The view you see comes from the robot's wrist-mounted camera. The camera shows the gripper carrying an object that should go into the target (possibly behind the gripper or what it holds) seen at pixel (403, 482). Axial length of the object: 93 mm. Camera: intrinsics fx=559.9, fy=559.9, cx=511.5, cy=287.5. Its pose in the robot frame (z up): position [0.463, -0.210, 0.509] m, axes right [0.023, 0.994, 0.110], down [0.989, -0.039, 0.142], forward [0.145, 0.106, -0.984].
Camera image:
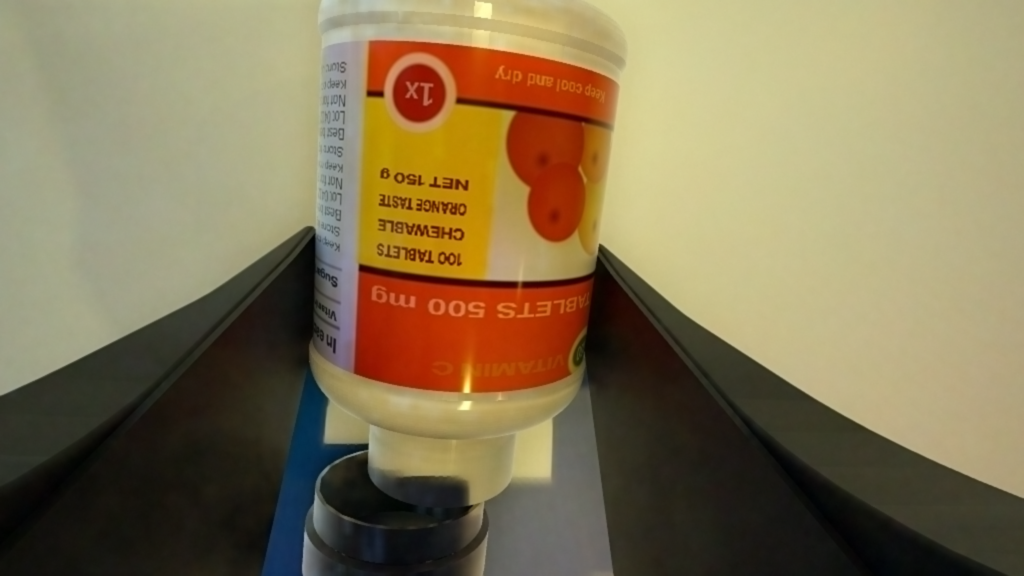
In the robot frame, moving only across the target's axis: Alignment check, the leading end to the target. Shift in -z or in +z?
+z
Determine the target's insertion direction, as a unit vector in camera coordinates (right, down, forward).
[-0.11, 0.99, 0.13]
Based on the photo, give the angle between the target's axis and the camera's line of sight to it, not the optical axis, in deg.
63 degrees
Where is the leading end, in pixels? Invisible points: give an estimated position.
(441, 465)
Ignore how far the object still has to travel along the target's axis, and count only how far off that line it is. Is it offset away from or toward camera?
Away
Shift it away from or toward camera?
Toward
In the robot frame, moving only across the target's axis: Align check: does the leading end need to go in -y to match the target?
Yes
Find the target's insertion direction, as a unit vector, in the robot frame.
[0.99, -0.13, 0.00]
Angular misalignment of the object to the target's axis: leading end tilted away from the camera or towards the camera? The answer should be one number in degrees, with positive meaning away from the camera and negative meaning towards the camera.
+5
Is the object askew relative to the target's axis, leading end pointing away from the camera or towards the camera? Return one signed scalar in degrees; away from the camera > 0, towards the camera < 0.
+5
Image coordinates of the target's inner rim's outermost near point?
(395, 527)
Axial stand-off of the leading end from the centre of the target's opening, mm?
4 mm
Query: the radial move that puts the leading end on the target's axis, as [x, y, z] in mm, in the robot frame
[-1.1, -7.9, 1.8]
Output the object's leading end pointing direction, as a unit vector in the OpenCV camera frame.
[-0.10, 0.97, 0.21]
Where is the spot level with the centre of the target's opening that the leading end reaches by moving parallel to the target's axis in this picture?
(439, 480)
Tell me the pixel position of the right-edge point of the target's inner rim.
(482, 486)
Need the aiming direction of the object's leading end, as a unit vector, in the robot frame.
[0.99, -0.12, -0.08]
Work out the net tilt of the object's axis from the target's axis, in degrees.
5 degrees
